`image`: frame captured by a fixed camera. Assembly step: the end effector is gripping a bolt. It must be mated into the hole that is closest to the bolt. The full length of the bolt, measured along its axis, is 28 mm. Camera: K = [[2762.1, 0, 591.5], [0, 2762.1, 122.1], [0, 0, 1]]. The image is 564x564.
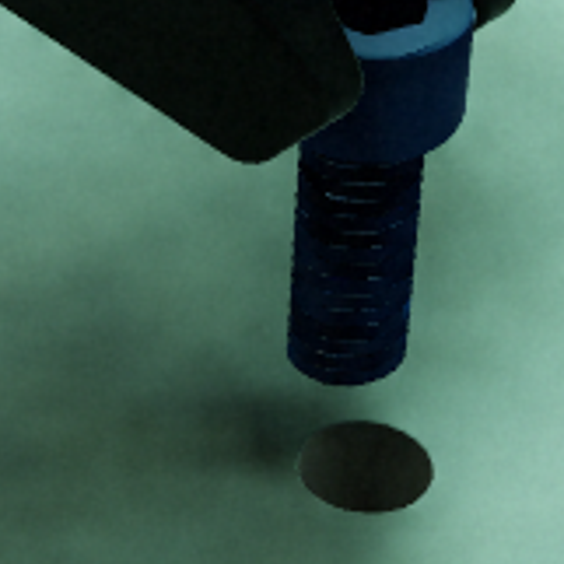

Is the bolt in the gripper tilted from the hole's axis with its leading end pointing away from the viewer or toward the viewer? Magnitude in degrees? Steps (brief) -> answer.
Leading end at [346, 351]
20 mm back along its center line: [365, 111]
If it were straight, that would be at [376, 109]
The difference has a component of 2.9 px toward the viewer
At about 8.79 px/mm, that's 2.9 / 8.79 = 0.3 mm
Its top leans asin(0.3 / 20) = 1° that way, so its leading end points away from the viewer
=> away, 1°

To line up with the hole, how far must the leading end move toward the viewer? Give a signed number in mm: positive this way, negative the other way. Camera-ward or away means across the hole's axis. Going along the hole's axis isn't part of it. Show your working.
Leading end at [346, 351], hole at [365, 465]
Gap along the axis ≈ 5.1 mm
Pushed straight in, it lands at [339, 408]
Its miss has a component of 53.3 px away from the viewer
Scale that way ≈ 9.67 px/mm
Offset = 53.3 / 9.67 = 5.5 mm
=> +5.5

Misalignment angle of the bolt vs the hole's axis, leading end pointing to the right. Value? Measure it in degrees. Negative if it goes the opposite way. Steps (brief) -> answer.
Leading end at [346, 351]
20 mm back along its center line: [365, 111]
If it were straight, that would be at [376, 109]
The difference has a component of 10.6 px to the left
At about 15.71 px/mm, that's 10.6 / 15.71 = 0.7 mm
Its top leans asin(0.7 / 20) = 2° that way, so its leading end points to the right
=> +2

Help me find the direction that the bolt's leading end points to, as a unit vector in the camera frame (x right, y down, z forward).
[-0.11, 0.81, 0.57]
